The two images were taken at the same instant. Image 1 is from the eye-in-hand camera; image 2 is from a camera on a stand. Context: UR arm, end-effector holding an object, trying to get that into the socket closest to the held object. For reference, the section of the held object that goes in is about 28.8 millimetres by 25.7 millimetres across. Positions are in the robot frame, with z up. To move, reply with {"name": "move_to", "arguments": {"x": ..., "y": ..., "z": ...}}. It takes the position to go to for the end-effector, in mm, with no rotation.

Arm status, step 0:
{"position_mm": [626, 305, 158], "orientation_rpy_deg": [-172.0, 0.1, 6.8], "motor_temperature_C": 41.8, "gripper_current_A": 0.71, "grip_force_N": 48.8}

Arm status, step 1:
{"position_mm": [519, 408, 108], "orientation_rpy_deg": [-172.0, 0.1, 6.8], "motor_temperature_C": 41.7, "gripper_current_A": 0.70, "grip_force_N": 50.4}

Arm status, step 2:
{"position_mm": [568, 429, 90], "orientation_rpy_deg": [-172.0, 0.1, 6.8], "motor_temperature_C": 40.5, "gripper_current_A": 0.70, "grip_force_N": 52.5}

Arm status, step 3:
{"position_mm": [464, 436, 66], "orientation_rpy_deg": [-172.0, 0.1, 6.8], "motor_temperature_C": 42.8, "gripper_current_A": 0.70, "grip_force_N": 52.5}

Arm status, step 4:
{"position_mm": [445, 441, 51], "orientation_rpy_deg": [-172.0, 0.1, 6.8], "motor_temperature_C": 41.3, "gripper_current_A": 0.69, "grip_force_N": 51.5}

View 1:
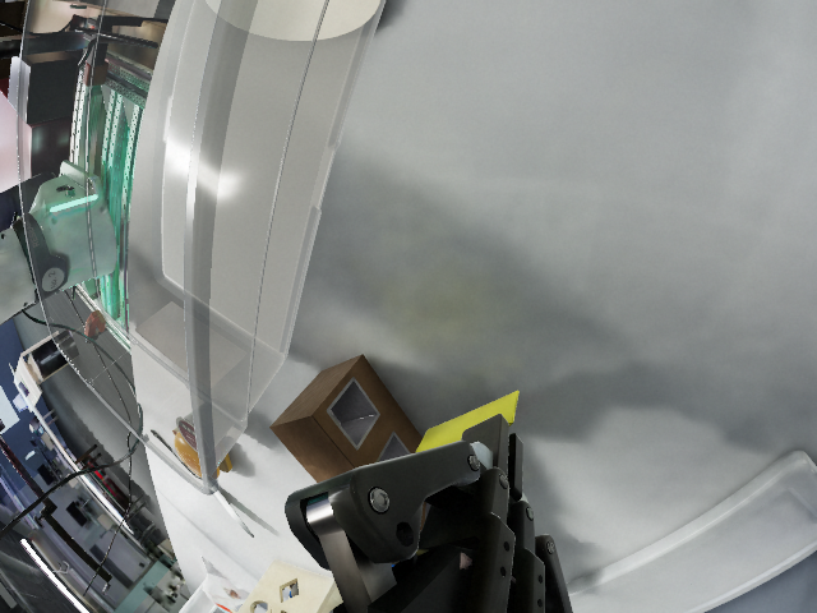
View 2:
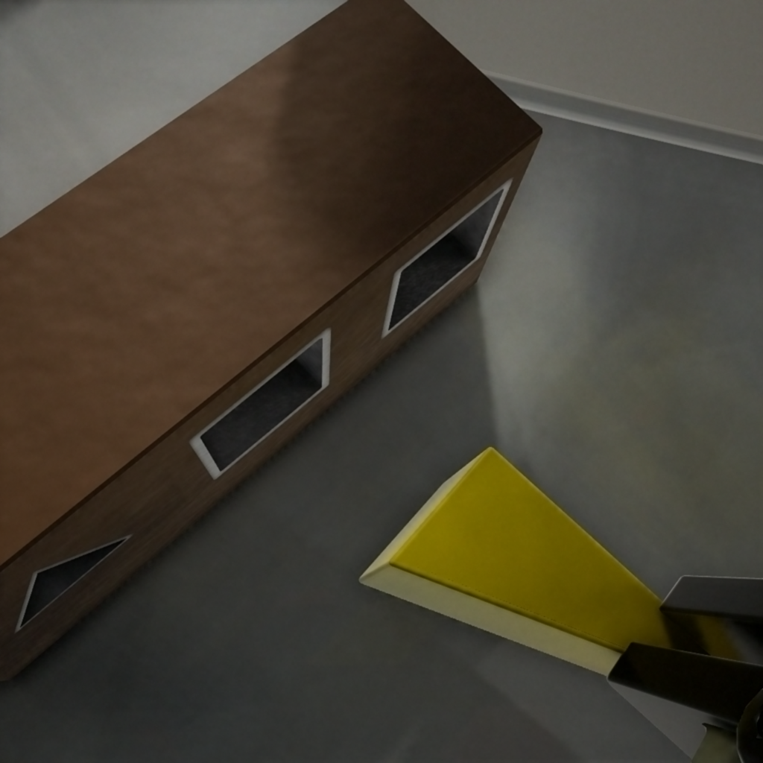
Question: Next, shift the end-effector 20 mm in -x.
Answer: {"name": "move_to", "arguments": {"x": 425, "y": 441, "z": 51}}
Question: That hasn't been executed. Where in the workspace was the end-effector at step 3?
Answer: [464, 436, 66]
